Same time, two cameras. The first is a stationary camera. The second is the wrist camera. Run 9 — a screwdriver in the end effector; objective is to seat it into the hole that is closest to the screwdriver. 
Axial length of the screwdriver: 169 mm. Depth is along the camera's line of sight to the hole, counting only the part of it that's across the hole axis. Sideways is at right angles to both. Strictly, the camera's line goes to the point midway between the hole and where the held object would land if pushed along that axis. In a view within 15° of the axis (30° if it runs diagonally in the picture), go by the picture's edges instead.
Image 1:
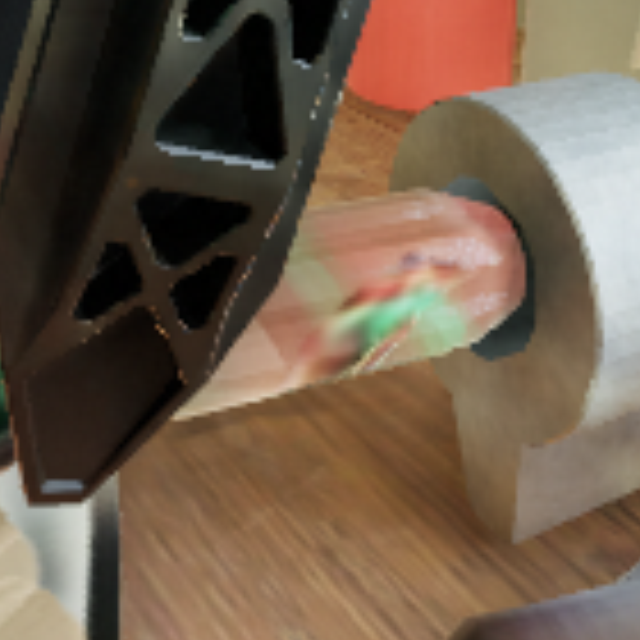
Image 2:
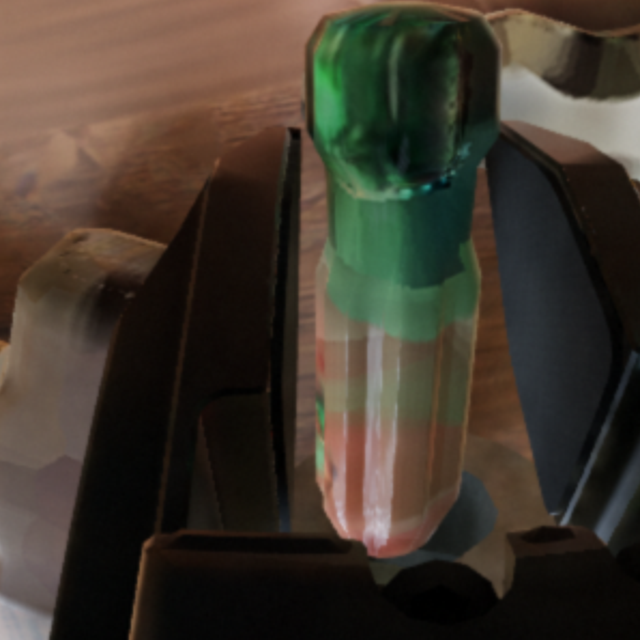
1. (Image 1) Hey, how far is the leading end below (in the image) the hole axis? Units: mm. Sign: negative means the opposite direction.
-0.6
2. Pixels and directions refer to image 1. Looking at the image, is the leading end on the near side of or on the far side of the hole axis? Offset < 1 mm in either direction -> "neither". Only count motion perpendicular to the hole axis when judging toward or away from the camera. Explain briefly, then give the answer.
Image 1: leading end at (496, 257), hole at (475, 268)
Image 2: leading end at (385, 528), hole at (415, 511)
Let g be the gap along the axis, d the offset away from image 1's camera, and s the offset downward in image 1
s ≈ -0.6 mm
In image 1 it looks -3.2 mm out along the axis: 0.84 g + 0.54 d = -3.2
In image 2 it looks -4.9 mm across the axis (right is positive): 0.76 d - 0.65 s = -4.9
Solving: g = 0.7 mm, d = -7.0 mm
So: near side
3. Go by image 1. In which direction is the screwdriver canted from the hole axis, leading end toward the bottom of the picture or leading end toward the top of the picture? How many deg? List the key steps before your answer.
Leading end at (496, 257)
30 mm back along its center line: (300, 301)
If it were straight, that would be at (305, 310)
The difference has a component of 9.6 px toward the top of the picture
At about 8.1 px/mm, that's 9.6 / 8.1 = 1.2 mm
Its back end leans asin(1.2 / 30) = 2° that way, so its leading end points toward the bottom of the picture
So: down, 2 degrees
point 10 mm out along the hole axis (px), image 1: (418, 283)
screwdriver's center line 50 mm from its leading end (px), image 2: (401, 254)
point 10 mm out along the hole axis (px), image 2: (416, 467)
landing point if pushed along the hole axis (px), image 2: (385, 531)
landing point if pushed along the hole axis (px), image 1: (500, 256)
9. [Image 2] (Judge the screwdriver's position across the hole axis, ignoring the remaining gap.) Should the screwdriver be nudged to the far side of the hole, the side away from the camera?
Yes
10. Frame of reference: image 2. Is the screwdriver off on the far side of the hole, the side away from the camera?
No
